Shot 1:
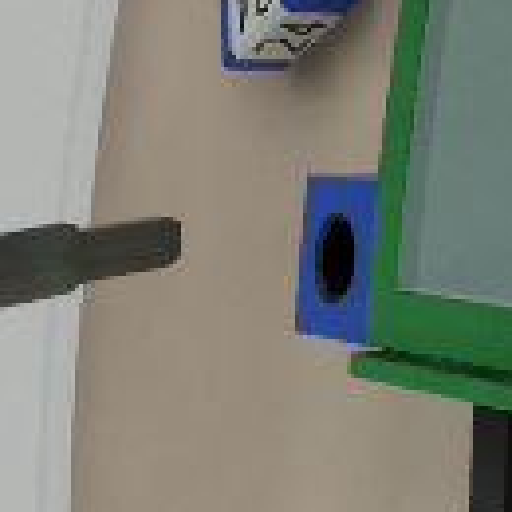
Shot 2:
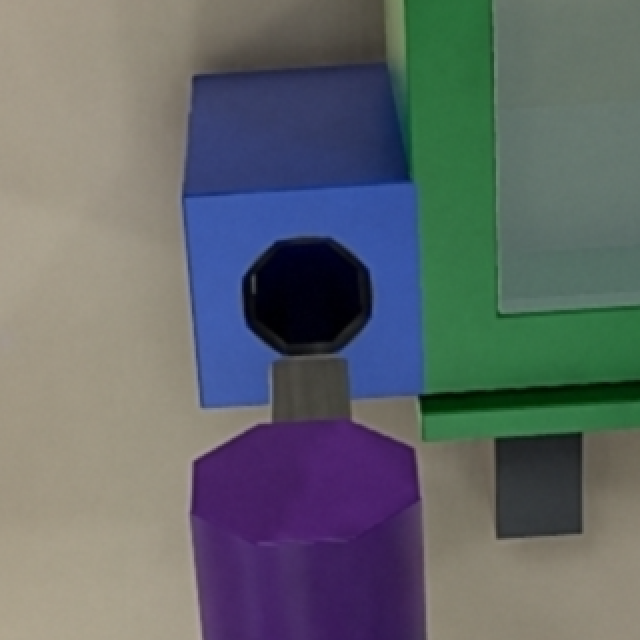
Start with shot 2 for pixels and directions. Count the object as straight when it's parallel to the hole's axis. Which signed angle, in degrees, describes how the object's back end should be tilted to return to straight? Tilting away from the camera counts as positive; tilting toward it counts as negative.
-4°
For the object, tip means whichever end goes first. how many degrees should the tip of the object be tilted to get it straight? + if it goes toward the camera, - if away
-4°
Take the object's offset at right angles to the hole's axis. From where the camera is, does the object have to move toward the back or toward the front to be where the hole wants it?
back
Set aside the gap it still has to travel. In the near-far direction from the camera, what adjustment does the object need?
Move it farther from the camera.
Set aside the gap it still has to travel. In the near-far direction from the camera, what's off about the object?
It's too near the camera.
